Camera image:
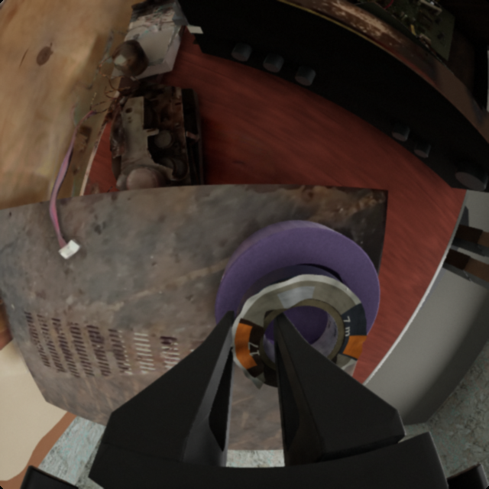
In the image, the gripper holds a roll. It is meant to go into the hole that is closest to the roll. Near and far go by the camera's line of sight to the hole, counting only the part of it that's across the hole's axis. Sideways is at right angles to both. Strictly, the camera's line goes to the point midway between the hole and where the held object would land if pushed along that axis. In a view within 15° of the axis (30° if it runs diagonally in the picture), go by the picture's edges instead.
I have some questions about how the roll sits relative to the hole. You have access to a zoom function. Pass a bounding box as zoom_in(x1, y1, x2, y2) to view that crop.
zoom_in(170, 180, 390, 400)
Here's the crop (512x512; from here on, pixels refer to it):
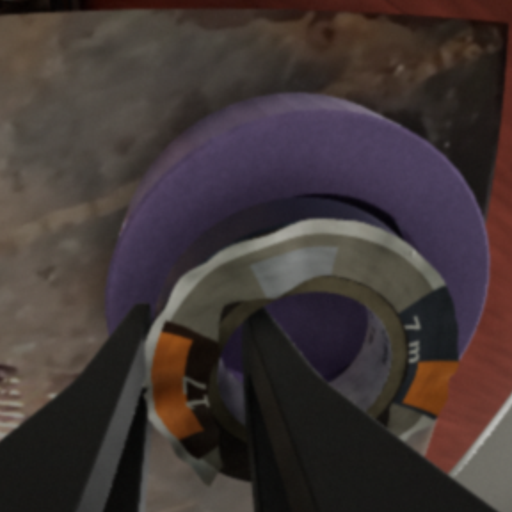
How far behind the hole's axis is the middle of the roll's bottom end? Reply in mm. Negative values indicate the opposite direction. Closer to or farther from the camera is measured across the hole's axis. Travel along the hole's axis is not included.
-7.0
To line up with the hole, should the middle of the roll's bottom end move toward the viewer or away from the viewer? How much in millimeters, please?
away, 7.0 mm
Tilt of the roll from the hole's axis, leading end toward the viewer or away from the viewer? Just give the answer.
away
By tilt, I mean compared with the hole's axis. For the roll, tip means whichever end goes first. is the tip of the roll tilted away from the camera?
yes
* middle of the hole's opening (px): (309, 313)
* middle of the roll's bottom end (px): (293, 330)
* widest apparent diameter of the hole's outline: 249 px
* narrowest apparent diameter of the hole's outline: 208 px
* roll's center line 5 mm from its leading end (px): (296, 341)
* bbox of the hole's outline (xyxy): [183, 193, 426, 409]
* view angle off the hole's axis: 32 degrees
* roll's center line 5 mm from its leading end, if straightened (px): (296, 343)
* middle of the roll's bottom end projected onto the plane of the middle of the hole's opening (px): (282, 297)
